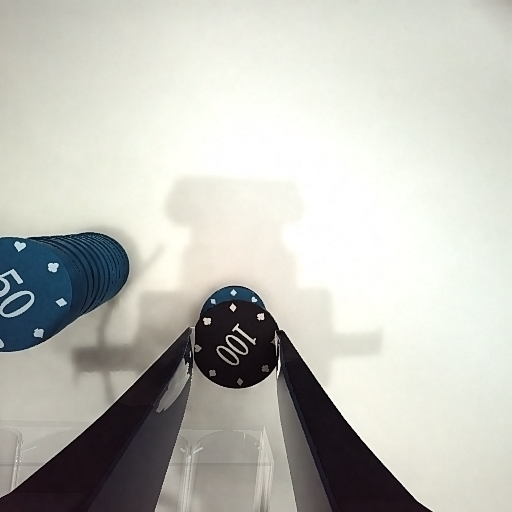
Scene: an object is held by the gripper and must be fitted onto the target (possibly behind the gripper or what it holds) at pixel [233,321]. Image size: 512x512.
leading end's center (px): [237, 342]
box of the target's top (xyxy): [199, 286, 267, 355]
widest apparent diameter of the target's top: 69 px
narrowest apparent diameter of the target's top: 66 px
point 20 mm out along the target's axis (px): [235, 331]

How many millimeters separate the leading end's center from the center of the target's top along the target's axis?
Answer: Hard to tell from nearly end-on: about 28 to 43 mm. A side view would help.
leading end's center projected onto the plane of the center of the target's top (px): [234, 322]

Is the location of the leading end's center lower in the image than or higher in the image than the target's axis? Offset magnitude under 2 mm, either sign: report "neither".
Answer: neither
